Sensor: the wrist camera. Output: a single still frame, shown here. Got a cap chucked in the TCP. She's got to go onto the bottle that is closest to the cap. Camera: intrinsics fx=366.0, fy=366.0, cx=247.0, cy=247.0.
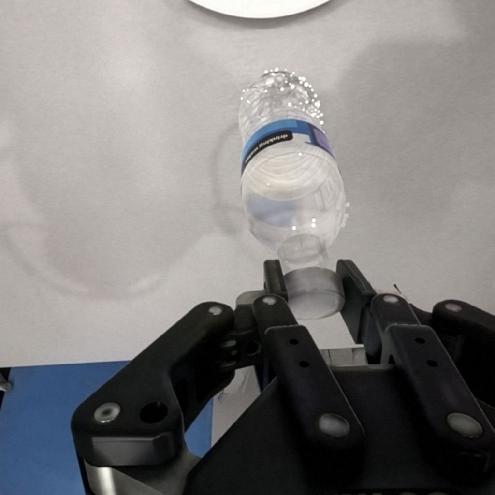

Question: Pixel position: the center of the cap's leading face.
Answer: x=308, y=283
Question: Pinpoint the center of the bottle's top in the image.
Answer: x=304, y=264
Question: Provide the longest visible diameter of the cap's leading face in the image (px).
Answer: 66 px
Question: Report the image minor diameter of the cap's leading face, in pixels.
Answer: 32 px
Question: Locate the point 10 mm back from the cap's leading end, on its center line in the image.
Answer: x=311, y=303
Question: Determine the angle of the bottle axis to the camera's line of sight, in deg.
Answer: 47°
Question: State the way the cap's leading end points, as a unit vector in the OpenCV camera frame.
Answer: [-0.02, -0.81, 0.58]
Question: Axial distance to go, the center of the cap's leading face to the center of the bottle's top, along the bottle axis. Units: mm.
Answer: 16 mm
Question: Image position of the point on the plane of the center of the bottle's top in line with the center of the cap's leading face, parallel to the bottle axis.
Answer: x=303, y=258
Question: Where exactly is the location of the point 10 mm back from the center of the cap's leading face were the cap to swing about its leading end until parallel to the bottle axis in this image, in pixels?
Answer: x=311, y=300
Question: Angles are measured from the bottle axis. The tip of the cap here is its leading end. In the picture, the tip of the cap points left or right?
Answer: right
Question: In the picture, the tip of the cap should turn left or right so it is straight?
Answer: left
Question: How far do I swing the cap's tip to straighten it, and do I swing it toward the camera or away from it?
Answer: 11°, away from the camera
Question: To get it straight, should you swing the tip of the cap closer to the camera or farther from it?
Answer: farther
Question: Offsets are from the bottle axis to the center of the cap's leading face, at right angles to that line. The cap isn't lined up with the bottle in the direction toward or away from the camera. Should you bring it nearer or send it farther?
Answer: Farther
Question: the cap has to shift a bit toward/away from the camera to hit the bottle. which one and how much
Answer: away, 4 mm
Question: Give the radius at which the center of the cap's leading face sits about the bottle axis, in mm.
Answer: 4 mm
